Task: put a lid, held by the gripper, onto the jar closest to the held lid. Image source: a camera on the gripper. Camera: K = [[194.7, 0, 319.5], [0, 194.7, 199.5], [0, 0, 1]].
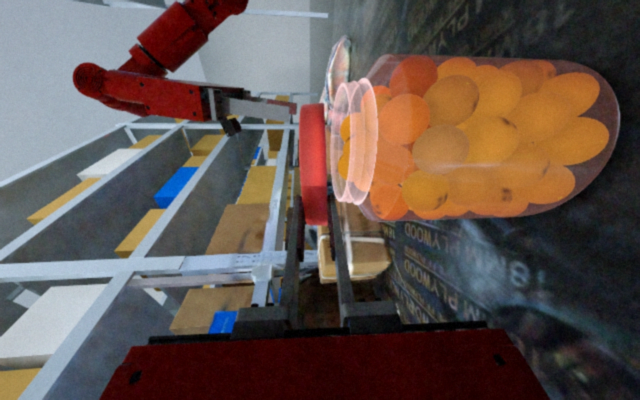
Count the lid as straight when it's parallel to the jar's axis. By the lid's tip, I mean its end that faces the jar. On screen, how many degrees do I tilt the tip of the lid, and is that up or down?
2°, down
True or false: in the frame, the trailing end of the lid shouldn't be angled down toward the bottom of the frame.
True
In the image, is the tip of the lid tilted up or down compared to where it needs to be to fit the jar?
up
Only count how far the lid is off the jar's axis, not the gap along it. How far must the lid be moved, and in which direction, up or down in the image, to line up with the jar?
22.1 mm up
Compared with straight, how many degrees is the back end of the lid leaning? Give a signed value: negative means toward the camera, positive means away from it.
+5°
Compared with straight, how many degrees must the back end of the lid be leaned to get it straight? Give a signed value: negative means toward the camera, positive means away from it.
-5°
